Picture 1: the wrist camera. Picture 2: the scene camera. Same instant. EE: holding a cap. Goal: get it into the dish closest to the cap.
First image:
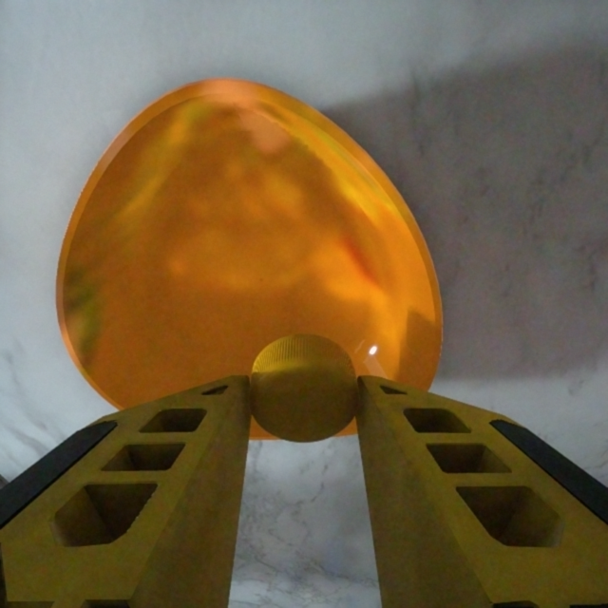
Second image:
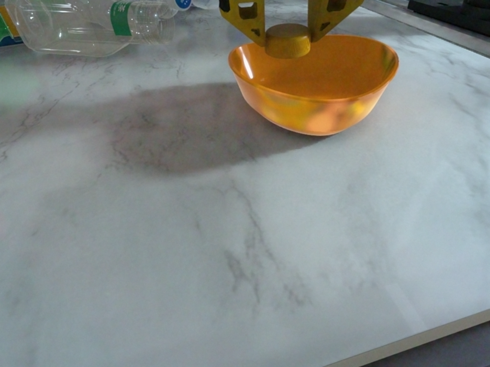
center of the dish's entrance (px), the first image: (259, 331)
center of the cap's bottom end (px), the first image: (303, 376)
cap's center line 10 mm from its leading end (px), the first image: (304, 401)
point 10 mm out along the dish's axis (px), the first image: (254, 354)
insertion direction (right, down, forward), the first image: [0.00, -0.51, 0.86]
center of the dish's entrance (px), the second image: (309, 59)
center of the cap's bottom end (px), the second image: (286, 49)
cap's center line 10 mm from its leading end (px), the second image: (287, 33)
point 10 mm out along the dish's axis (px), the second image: (311, 42)
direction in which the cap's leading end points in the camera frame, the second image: [0.07, 0.69, 0.72]
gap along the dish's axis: 2.2 mm
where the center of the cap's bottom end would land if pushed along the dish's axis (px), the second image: (286, 52)
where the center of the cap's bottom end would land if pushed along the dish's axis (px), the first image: (303, 371)
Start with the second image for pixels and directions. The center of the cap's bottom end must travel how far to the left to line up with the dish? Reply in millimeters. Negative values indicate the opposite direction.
-15.2
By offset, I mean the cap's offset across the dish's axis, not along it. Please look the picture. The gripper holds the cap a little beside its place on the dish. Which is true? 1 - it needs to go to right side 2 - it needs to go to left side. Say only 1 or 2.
1
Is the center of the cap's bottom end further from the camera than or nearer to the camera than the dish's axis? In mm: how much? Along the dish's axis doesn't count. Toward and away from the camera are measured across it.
11.9 mm further
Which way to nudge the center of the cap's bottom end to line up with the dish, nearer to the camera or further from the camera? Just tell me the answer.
nearer
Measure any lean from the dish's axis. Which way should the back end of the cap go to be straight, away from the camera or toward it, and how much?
Away from the camera, 3.2 degrees.
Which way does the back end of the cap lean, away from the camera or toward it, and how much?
Toward the camera, 3.2 degrees.
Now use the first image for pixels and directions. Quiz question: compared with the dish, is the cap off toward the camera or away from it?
Away from it
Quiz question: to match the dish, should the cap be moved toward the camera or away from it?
Toward it
